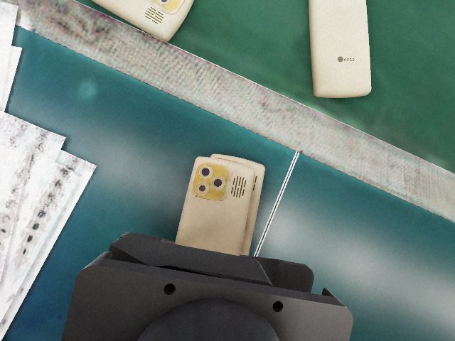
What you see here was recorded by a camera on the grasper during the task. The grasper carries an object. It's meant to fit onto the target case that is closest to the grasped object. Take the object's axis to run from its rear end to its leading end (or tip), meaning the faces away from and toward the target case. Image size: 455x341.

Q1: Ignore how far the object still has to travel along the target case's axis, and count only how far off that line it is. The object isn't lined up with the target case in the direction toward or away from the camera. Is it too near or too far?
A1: Too far
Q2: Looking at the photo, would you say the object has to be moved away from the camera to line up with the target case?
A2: No
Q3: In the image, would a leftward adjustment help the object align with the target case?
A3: No
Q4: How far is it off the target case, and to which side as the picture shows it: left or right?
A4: 10 mm to the left
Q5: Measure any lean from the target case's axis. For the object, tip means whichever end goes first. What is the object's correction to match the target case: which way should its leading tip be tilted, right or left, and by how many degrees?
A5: Right, 4 degrees
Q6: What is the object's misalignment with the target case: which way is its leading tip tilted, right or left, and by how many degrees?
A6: Left, 4 degrees
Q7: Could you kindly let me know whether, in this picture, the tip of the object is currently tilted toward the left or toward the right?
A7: The tip is tilted toward the left.
